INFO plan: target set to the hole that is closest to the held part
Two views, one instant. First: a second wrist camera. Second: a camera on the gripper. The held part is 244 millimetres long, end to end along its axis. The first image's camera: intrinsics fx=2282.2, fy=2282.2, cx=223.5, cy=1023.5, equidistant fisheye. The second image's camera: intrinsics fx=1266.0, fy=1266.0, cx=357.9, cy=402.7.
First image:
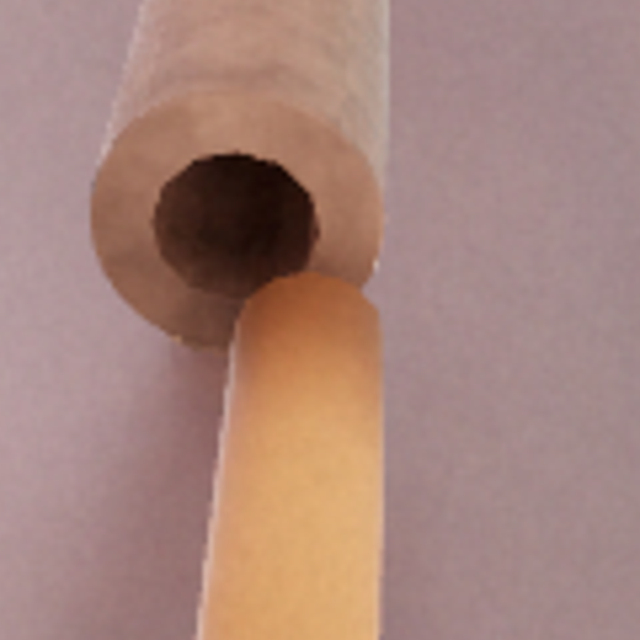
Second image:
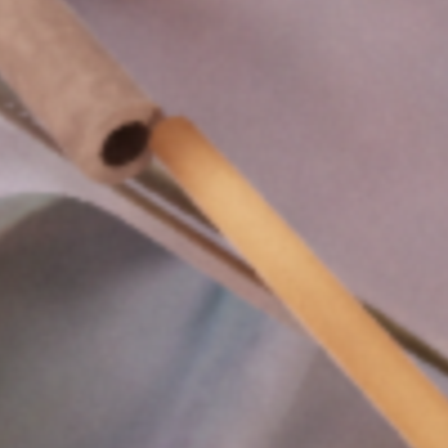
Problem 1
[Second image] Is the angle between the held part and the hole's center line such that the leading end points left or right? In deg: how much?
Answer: 0°
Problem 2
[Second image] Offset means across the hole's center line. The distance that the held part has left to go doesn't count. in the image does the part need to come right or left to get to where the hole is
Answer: left
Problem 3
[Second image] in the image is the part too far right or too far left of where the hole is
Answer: too far right
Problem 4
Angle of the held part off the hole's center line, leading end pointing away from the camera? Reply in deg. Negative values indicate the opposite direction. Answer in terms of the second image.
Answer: 0
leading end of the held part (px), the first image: (310, 325)
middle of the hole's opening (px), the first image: (235, 226)
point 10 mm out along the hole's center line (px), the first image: (220, 328)
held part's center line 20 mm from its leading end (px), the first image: (292, 570)
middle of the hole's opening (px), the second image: (125, 144)
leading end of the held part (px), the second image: (166, 131)
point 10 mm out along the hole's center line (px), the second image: (164, 191)
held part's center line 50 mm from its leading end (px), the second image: (393, 383)
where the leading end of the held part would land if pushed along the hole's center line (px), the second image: (159, 124)
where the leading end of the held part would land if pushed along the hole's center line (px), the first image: (311, 308)
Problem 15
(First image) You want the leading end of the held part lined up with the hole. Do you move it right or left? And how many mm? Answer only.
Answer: left, 4 mm
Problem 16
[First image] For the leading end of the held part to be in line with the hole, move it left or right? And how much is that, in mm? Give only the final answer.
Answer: left, 4 mm
